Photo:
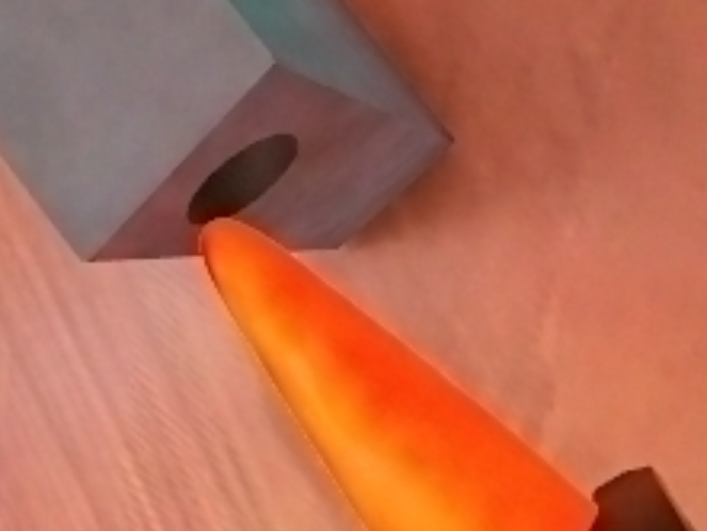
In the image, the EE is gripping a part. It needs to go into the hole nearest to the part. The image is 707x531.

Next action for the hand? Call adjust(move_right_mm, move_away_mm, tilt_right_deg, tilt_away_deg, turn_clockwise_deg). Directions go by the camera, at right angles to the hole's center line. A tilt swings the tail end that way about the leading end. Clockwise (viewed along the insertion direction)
adjust(7.5, 0.7, -4, 0, 0)
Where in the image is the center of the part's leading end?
[208, 225]
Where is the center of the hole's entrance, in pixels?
[244, 181]
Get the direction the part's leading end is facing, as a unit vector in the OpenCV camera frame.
[-0.67, -0.74, 0.04]
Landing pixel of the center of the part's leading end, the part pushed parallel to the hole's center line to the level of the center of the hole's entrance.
[199, 212]
